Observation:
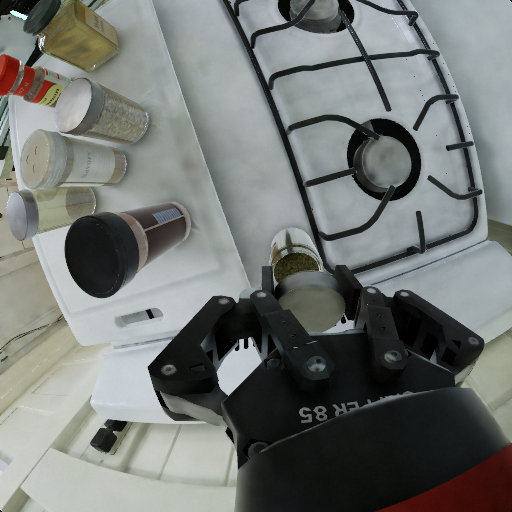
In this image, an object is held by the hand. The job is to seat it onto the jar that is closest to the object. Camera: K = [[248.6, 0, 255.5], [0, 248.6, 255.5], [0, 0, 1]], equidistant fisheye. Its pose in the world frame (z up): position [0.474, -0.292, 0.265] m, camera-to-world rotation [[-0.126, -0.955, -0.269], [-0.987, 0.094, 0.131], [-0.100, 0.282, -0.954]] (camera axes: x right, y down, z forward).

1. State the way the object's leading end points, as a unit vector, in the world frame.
[0.29, 0.03, -0.96]
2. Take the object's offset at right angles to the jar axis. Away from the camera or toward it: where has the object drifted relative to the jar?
Away from it
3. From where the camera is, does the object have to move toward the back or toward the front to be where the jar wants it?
front
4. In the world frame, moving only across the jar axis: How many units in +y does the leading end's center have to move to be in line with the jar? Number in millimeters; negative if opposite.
4.3
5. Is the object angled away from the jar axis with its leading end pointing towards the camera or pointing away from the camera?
towards
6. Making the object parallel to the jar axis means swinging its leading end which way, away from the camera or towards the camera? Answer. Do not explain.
away
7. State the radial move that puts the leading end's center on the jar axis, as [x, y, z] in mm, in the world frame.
[3.5, 4.3, 0.0]
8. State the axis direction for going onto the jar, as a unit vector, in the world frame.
[0.00, 0.00, -1.00]
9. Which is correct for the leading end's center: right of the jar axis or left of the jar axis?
right
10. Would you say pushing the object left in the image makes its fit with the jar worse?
No
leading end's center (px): [306, 298]
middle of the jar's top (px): [297, 275]
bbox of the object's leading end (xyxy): [271, 269, 341, 321]
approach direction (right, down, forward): [0.10, -0.28, 0.95]
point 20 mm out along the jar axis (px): [298, 286]
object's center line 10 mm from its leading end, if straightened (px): [308, 305]
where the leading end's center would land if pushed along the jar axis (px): [302, 279]
